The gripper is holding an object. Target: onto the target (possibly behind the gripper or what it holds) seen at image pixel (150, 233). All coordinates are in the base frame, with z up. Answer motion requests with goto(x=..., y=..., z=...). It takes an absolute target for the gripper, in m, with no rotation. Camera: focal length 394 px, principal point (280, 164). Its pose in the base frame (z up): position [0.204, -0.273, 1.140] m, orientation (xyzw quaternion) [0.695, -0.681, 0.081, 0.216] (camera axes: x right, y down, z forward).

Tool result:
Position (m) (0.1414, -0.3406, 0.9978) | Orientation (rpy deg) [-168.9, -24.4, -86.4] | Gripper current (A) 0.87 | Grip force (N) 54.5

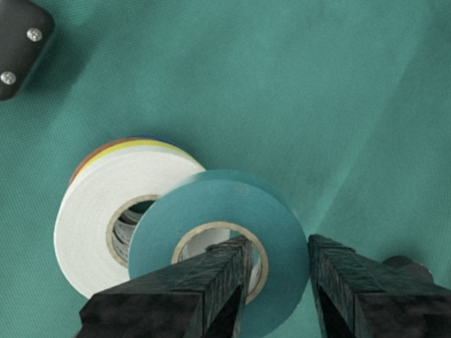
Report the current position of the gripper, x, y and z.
(0.1414, -0.3406, 0.9978)
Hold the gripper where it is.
goto(x=0.1414, y=-0.3406, z=0.9978)
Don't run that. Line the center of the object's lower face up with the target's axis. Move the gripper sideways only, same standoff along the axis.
goto(x=0.1420, y=-0.3125, z=0.9978)
